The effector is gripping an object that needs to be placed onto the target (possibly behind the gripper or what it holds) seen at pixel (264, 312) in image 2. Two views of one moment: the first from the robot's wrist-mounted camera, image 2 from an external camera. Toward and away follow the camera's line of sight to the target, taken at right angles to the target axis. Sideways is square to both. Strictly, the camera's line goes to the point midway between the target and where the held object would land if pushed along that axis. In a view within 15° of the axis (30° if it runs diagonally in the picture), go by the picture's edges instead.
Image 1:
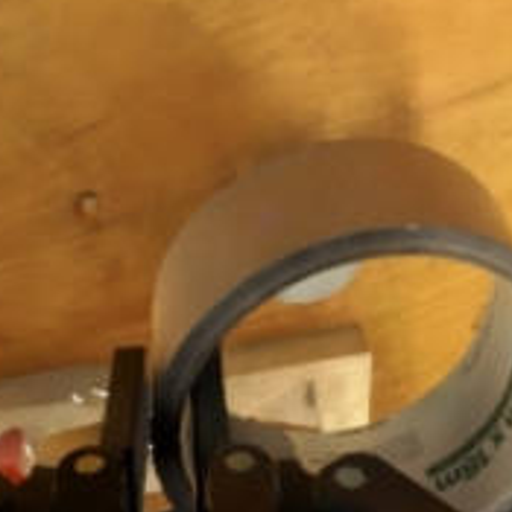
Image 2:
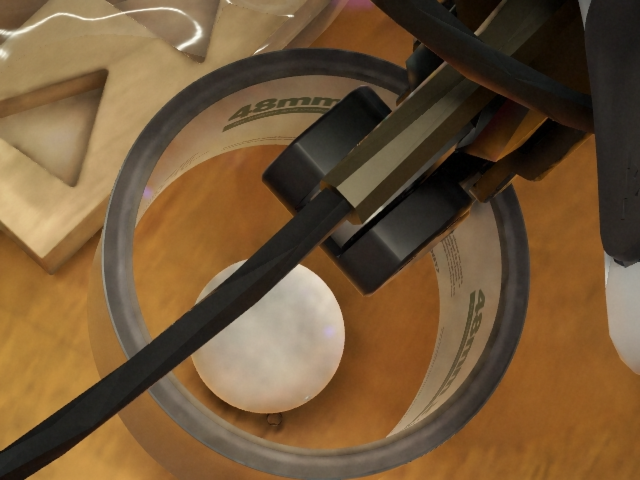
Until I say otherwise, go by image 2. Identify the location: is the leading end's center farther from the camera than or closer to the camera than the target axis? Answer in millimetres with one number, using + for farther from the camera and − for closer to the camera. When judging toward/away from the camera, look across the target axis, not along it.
-5.7
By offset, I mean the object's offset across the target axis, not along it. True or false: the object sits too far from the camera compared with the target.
False
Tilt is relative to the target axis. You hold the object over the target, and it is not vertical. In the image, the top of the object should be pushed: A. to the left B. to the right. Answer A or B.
A
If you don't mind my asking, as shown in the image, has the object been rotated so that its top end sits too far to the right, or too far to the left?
Its top end sits 10° too far to the right.
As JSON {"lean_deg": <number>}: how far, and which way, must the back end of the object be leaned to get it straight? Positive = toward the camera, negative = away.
{"lean_deg": -5}
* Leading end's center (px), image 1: x=340, y=309
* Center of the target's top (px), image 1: x=314, y=274
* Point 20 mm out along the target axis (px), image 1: x=332, y=324
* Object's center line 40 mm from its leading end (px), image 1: x=372, y=404
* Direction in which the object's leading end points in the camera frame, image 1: [0.04, -0.32, 0.95]
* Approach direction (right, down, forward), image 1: [-0.05, -0.48, 0.88]
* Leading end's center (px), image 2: x=276, y=307
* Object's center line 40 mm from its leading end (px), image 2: x=307, y=265
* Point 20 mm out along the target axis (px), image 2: x=262, y=287
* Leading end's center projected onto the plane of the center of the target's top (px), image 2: x=278, y=333
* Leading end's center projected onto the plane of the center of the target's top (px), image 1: x=320, y=255
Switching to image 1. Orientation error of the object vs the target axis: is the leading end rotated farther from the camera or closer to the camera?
Farther
